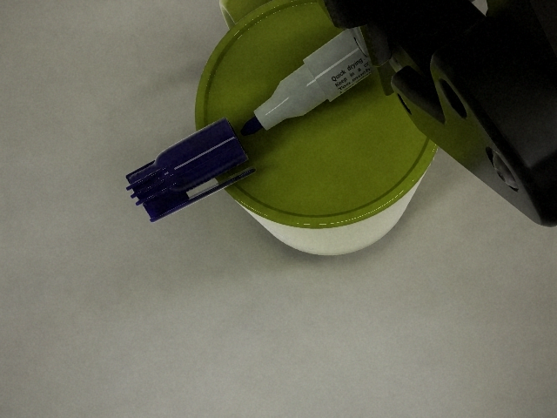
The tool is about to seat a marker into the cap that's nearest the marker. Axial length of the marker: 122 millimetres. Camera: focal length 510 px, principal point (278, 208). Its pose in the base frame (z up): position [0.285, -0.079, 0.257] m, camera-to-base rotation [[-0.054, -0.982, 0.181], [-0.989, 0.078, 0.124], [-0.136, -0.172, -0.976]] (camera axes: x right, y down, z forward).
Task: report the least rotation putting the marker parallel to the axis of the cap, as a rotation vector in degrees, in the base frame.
[9, 4, -3]
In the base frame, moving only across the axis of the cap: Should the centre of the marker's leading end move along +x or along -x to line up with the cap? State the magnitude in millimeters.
0 mm
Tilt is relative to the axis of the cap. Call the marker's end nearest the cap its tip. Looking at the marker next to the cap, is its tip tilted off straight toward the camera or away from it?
Its tip is tilted off away from the camera.
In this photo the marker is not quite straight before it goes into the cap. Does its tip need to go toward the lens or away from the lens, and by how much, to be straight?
Toward the lens, 8.4°
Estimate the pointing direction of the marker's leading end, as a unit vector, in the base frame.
[-0.45, 0.88, -0.17]
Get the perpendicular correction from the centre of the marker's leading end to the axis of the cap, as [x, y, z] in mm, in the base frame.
[0.2, 0.1, -1.5]
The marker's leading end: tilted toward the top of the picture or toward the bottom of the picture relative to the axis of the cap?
Down
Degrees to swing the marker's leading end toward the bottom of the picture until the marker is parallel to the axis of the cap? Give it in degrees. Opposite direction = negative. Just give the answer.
-6.6
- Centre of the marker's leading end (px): (241, 134)
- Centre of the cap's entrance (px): (237, 137)
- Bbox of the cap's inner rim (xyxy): [227, 119, 247, 156]
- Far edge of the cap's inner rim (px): (237, 137)
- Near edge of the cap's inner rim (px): (236, 138)
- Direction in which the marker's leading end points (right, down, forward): [-0.82, 0.54, 0.19]
